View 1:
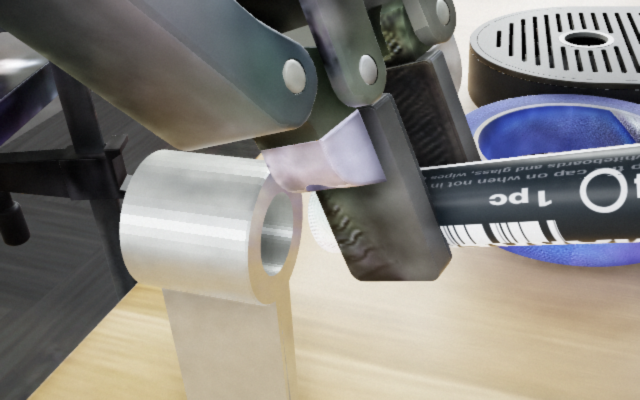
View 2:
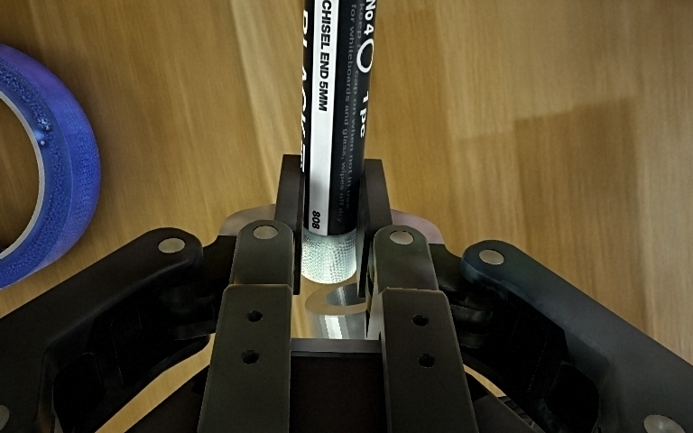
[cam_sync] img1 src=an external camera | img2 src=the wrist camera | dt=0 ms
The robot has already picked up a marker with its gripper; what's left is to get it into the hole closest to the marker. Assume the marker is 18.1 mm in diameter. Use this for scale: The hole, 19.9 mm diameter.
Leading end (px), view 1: (332, 214)
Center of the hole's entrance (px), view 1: (277, 234)
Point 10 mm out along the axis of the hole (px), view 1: (317, 239)
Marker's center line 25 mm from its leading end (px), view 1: (422, 208)
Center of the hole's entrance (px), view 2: (355, 293)
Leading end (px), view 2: (327, 265)
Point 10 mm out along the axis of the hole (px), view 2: (349, 263)
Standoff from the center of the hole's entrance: 11.6 mm
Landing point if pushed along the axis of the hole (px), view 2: (334, 300)
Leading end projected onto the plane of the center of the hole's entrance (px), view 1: (287, 208)
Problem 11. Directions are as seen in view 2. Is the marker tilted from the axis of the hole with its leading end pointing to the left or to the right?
Left
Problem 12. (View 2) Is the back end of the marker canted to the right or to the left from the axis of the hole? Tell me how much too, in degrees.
12.5° right
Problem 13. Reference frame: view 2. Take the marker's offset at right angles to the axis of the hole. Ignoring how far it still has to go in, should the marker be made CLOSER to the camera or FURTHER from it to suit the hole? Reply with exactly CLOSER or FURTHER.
FURTHER
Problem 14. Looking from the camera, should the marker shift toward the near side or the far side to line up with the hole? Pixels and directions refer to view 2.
Far side
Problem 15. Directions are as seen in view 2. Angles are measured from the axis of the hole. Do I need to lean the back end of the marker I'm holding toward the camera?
No.
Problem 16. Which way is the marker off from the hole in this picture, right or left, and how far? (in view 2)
Left, 7.0 mm
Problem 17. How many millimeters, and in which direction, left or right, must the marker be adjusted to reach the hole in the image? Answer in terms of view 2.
7.0 mm, right
